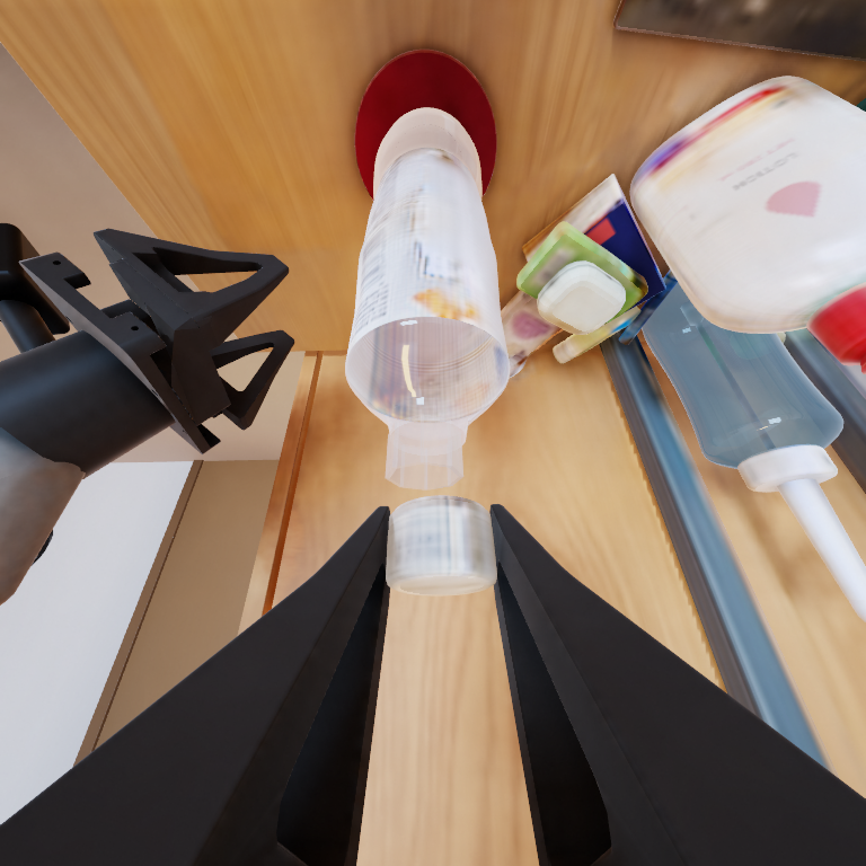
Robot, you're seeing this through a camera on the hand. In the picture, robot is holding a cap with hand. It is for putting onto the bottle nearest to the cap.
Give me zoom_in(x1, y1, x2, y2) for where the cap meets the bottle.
zoom_in(340, 410, 530, 600)
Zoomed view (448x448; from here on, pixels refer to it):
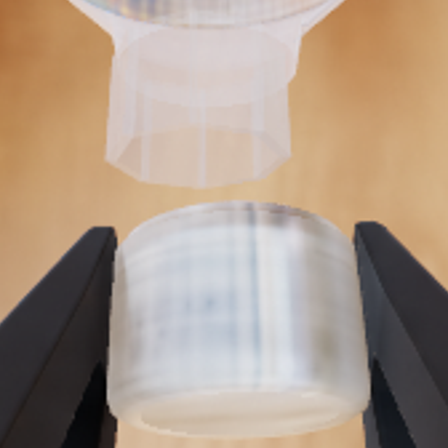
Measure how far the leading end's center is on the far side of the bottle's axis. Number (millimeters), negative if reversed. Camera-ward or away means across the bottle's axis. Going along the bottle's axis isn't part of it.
0.7
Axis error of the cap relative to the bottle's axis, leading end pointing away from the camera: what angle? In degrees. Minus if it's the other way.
8.2
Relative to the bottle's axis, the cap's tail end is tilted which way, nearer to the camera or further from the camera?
Nearer
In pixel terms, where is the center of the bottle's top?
[197, 159]
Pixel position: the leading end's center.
[234, 246]
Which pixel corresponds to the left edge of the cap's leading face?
[124, 247]
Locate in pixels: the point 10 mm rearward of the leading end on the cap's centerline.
[236, 328]
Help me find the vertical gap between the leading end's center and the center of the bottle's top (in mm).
11.2
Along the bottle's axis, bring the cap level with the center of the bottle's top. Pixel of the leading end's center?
[232, 160]
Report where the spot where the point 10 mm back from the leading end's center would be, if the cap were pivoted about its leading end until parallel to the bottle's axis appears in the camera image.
[235, 331]
